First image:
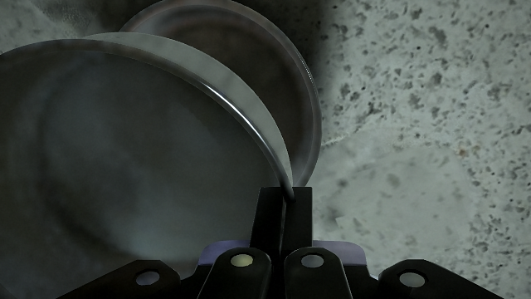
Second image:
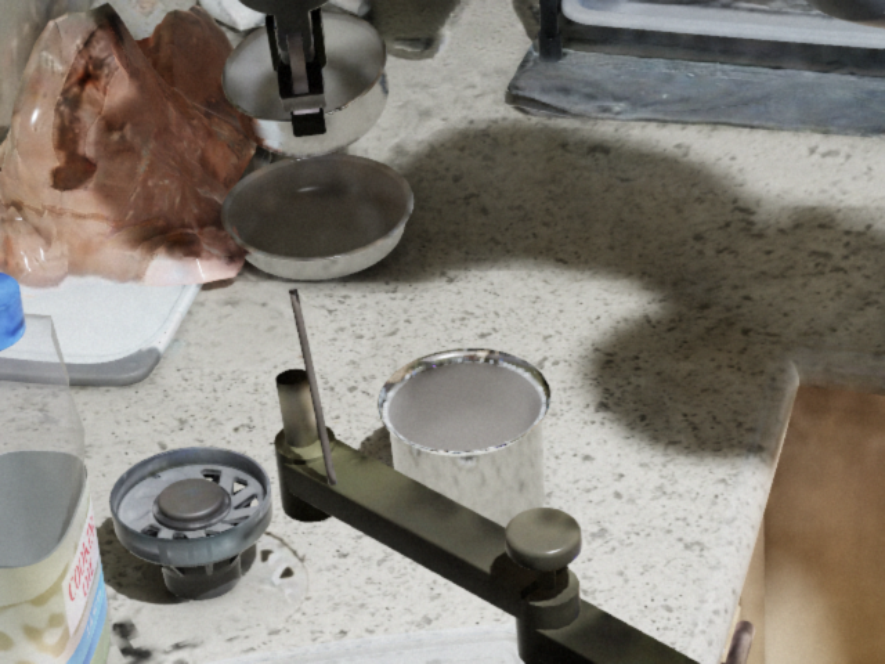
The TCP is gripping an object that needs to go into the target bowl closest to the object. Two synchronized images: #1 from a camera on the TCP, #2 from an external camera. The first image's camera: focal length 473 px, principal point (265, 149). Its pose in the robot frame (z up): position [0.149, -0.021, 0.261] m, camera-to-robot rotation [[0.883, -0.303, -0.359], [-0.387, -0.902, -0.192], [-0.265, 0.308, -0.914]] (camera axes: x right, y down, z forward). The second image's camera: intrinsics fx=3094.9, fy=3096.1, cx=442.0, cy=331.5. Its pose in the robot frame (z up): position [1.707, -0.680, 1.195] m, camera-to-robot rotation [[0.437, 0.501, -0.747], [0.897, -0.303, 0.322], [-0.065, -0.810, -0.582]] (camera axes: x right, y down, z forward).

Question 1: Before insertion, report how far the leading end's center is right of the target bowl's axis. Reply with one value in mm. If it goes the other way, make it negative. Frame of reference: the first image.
18
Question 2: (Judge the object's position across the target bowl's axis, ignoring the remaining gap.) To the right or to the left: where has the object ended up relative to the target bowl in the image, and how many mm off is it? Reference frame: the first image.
To the right, 18 mm
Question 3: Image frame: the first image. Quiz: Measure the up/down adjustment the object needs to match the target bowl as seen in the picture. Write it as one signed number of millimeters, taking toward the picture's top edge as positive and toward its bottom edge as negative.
-7 mm
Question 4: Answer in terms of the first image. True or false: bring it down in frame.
True
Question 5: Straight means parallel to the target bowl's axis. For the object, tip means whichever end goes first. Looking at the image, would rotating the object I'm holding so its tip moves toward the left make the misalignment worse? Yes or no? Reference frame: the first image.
Yes
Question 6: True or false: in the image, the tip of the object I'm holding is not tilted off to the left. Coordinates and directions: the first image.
False
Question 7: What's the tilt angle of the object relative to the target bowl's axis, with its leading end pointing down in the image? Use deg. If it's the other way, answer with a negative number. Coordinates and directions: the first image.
-7
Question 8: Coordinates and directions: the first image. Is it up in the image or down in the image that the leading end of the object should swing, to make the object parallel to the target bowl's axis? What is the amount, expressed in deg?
Down, 7 deg
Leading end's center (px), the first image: (156, 165)
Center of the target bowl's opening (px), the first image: (201, 122)
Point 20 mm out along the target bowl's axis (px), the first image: (186, 132)
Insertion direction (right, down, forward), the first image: [0.27, -0.31, 0.91]
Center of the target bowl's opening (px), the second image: (317, 204)
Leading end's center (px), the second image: (316, 113)
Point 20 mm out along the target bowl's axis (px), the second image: (314, 180)
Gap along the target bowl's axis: 85 mm
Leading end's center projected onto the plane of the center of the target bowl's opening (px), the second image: (327, 218)
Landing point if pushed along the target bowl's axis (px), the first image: (231, 111)
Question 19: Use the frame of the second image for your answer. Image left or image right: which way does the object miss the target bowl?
Image right
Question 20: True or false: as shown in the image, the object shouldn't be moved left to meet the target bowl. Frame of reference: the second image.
False
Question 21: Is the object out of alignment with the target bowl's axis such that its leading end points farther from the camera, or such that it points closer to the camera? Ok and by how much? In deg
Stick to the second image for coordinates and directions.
Farther, 8 deg
